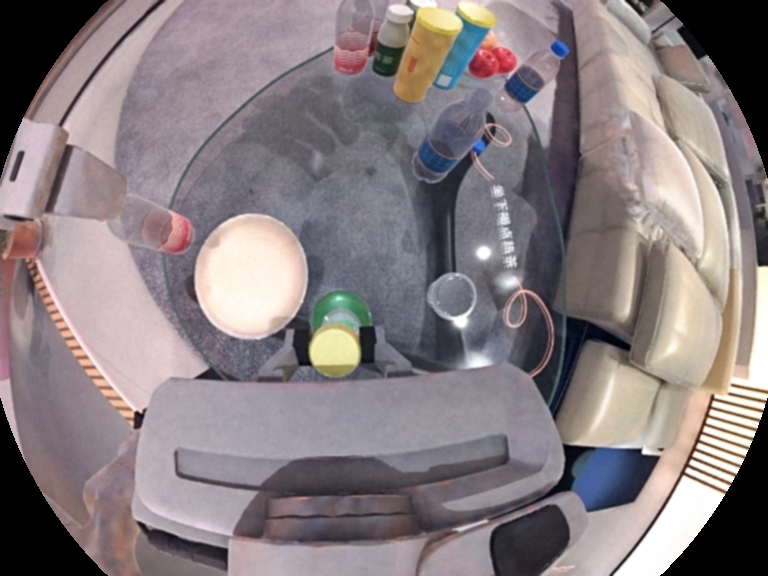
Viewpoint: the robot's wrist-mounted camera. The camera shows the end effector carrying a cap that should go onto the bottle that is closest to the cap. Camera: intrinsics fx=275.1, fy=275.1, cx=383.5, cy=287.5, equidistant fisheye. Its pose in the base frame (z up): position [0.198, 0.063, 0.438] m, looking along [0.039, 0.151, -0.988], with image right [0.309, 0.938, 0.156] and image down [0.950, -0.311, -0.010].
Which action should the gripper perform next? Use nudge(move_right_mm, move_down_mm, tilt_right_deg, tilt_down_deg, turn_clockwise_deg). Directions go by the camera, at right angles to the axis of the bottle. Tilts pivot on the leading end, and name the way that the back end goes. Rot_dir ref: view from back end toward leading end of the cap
nudge(3.5, -4.3, 1, 1, 0)

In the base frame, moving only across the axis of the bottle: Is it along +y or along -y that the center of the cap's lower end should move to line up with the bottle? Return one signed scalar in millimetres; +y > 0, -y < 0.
5

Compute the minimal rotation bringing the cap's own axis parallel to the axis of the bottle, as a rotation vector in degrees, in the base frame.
[-1, 1, 0]

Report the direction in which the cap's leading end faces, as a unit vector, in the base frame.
[0.02, 0.02, -1.00]

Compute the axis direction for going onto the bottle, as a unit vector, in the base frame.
[0.00, 0.00, -1.00]

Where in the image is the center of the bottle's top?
[341, 331]

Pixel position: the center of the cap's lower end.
[335, 346]

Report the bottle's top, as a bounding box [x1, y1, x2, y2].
[324, 314, 357, 347]

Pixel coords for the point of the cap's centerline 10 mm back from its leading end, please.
[335, 349]

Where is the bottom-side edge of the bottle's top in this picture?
[341, 347]

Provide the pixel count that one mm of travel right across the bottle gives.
1.3

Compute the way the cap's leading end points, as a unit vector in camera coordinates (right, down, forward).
[-0.13, 0.02, 0.99]

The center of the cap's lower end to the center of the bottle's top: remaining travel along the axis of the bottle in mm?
Can't tell exactly from nearly end-on: roughly 26 to 48 mm. A look from the side would help.

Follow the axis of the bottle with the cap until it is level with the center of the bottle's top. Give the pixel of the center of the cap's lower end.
[336, 336]

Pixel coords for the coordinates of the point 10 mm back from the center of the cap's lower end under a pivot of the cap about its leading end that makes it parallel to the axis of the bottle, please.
[335, 349]

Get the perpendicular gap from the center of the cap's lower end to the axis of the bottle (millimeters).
6
